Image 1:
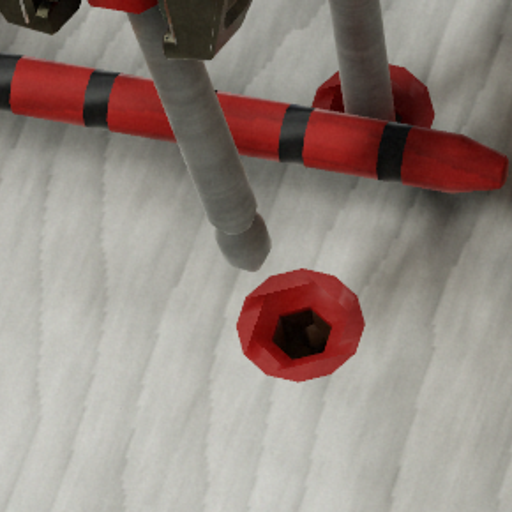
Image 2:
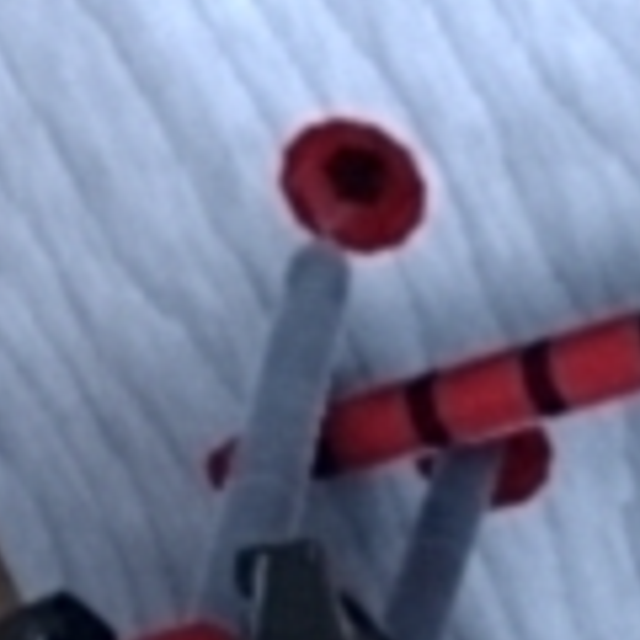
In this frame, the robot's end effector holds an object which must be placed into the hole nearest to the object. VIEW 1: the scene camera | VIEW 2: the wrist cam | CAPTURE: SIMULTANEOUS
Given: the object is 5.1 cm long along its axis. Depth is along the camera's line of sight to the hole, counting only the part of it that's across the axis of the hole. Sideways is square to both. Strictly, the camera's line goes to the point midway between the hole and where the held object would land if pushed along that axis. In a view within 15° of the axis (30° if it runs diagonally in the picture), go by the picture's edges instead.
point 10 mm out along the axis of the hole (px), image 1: (289, 264)
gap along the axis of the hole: 11.9 mm
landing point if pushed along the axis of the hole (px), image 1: (266, 336)
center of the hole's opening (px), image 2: (352, 186)
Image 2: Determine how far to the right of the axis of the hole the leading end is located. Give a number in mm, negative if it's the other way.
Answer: 0.2
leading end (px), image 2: (325, 248)
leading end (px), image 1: (253, 264)
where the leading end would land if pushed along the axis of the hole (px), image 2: (372, 155)
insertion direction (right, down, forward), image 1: [0.02, 0.44, 0.90]
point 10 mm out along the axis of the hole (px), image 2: (312, 265)
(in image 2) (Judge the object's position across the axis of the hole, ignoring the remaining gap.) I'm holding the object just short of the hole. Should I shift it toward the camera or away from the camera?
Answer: I should shift it away from the camera.
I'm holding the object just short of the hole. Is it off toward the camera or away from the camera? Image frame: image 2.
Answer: It's off toward the camera.
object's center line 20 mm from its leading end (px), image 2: (277, 440)
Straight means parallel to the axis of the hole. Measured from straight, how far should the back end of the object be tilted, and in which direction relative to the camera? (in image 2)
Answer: 5°, away from the camera
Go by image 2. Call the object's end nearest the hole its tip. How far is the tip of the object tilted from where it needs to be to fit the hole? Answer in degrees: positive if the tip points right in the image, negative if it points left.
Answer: -7°
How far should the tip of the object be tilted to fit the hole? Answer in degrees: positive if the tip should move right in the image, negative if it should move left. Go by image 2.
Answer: +7°
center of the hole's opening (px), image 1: (300, 325)
